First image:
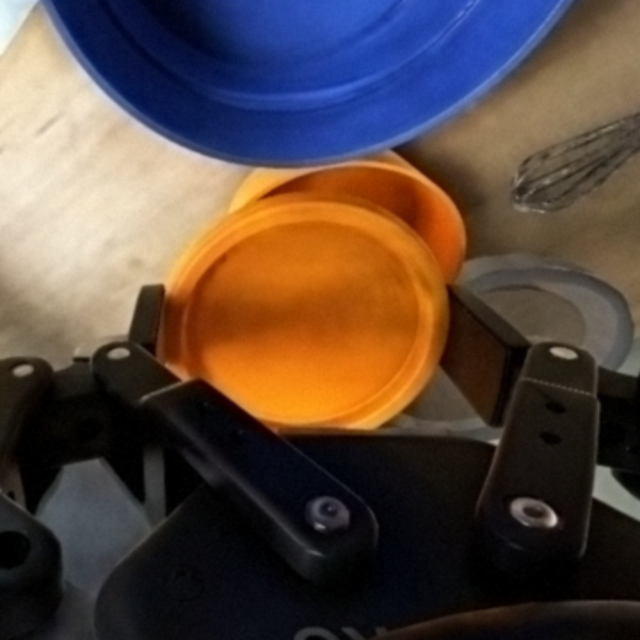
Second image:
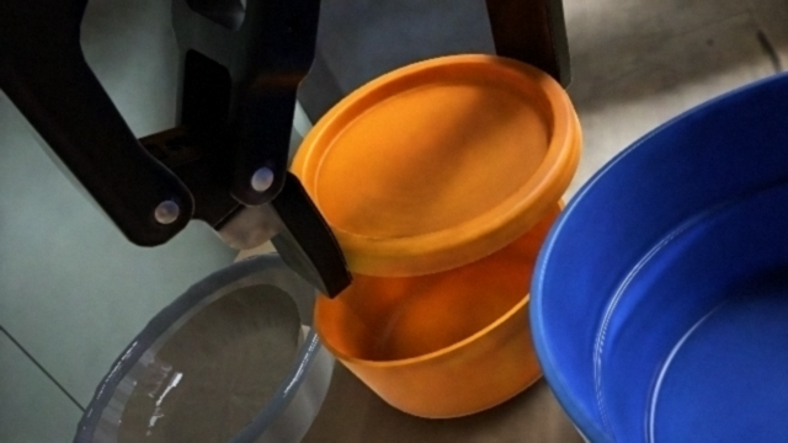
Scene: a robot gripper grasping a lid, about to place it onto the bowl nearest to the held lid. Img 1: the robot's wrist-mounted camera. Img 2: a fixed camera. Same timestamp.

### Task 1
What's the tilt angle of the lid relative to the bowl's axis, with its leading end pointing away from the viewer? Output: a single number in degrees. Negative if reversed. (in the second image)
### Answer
+15
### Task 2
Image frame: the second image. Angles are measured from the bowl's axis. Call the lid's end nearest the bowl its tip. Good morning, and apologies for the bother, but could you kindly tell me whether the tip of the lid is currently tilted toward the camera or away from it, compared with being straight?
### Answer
Away
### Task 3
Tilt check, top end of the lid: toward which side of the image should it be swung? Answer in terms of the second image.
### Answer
Left
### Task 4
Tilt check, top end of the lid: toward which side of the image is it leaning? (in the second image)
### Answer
Right
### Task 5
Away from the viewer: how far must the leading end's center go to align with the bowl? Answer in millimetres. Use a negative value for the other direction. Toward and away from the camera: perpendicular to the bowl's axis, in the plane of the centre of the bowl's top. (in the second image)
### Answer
-7.7
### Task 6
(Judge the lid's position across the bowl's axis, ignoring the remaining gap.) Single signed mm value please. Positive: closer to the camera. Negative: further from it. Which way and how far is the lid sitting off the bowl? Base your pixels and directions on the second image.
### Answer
-7.7
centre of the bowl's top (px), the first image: [336, 269]
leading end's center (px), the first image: [300, 326]
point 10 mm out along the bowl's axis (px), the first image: [342, 290]
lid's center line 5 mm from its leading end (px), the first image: [303, 334]
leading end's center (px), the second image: [429, 159]
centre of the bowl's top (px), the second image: [434, 258]
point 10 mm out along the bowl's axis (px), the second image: [418, 230]
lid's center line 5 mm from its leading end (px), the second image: [425, 145]
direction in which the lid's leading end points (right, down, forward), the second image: [0.29, 0.67, 0.68]
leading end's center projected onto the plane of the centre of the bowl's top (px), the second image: [464, 226]
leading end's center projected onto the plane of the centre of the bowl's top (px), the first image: [291, 273]
